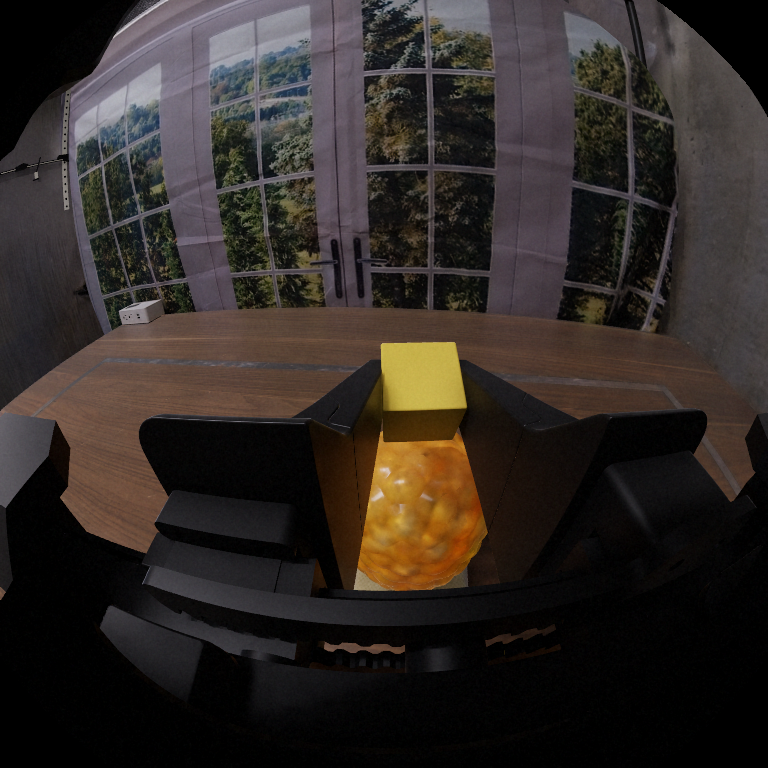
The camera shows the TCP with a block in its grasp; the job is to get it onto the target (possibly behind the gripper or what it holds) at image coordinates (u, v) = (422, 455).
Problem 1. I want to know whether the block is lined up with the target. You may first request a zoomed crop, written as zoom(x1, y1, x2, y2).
zoom(330, 300, 540, 510)
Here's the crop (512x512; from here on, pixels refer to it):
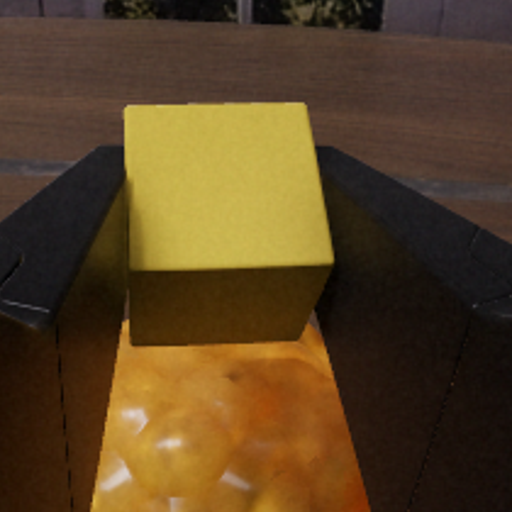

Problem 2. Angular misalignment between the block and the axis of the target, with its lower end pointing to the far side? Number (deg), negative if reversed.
27

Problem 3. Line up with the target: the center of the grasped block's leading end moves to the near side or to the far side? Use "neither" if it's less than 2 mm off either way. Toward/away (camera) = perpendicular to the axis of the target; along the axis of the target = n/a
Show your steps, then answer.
Lower end at (210, 270), target at (224, 379)
Gap along the axis ≈ 31.3 mm
Pushed straight on, it lands at (204, 414)
Its miss has a component of 35.9 px to the near side
Scale that way ≈ 3.94 px/mm
Offset = 35.9 / 3.94 = 9.1 mm
=> Far side

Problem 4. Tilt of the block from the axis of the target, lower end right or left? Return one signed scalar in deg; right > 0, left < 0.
-4
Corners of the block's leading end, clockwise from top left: (126, 202), (281, 198), (299, 342), (129, 349)
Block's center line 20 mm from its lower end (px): (221, 199)
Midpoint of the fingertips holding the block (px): (201, 181)
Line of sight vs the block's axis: 27 deg
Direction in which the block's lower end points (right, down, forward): [0.01, 0.53, 0.85]
